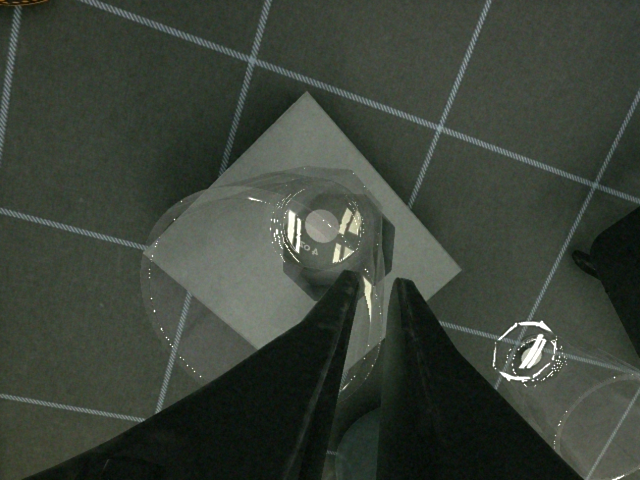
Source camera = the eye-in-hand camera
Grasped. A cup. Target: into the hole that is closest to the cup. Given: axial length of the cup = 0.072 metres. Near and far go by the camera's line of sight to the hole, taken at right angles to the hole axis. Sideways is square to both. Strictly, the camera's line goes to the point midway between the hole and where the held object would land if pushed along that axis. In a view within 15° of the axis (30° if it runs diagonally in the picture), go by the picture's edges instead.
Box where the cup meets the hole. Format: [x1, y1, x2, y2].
[230, 10, 570, 350]
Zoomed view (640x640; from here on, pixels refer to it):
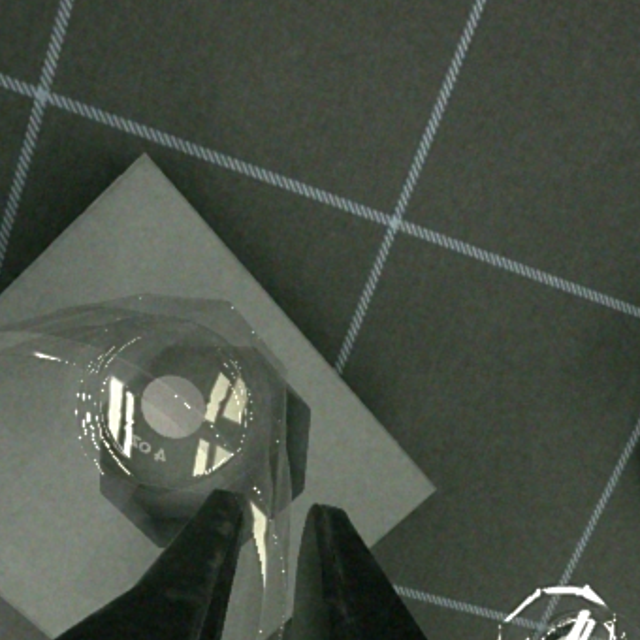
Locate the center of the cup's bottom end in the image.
x=181, y=397
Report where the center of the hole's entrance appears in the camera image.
x=205, y=450
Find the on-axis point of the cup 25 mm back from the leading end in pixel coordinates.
x=147, y=439
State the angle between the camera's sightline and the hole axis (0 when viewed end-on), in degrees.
20 degrees
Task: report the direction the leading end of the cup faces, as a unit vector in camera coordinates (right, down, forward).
[0.27, -0.36, 0.89]
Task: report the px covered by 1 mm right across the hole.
4.1
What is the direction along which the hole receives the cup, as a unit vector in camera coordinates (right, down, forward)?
[-0.12, -0.27, 0.95]
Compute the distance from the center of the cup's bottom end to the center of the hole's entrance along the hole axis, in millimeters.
15.9 mm
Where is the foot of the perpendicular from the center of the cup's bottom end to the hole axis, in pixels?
x=217, y=471
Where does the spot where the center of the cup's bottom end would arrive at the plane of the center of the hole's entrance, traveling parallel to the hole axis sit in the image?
x=172, y=382
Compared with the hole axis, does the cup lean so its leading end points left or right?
Right
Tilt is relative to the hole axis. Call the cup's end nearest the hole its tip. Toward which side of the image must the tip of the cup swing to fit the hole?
Left
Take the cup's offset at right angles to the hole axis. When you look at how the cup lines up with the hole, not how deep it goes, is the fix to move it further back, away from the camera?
Yes
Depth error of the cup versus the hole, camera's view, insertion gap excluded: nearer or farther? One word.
nearer
